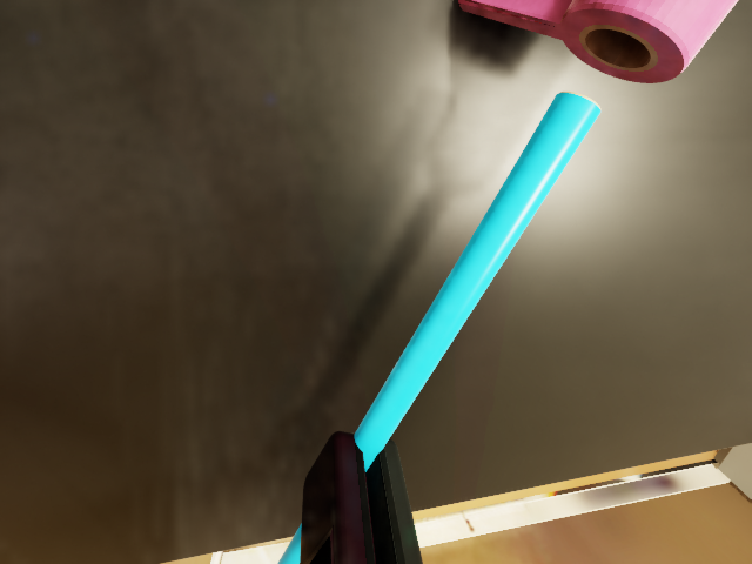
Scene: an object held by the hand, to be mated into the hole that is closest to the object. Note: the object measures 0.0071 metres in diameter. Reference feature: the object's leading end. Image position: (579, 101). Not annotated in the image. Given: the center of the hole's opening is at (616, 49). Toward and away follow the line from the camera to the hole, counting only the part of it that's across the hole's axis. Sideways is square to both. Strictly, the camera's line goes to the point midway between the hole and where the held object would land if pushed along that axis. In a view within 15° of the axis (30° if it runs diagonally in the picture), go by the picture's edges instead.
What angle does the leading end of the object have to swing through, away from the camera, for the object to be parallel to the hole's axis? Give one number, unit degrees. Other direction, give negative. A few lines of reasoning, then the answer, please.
Leading end at (579, 101)
50 mm back along its center line: (425, 349)
If it were straight, that would be at (417, 339)
The difference has a component of 3.9 px closer to the camera
At about 2.14 px/mm, that's 3.9 / 2.14 = 1.8 mm
Its back end leans asin(1.8 / 50) = 2° that way, so its leading end points farther from the camera
=> -2
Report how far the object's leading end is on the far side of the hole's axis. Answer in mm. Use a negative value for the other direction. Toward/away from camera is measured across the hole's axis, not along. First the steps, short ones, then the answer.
Leading end at (579, 101), hole at (616, 49)
Gap along the axis ≈ 8.6 mm
Pushed straight in, it lands at (619, 43)
Its miss has a component of 6.7 px closer to the camera
Scale that way ≈ 3.49 px/mm
Offset = 6.7 / 3.49 = 1.9 mm
=> -1.9
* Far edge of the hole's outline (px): (607, 62)
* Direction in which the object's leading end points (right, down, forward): [0.43, -0.84, -0.32]
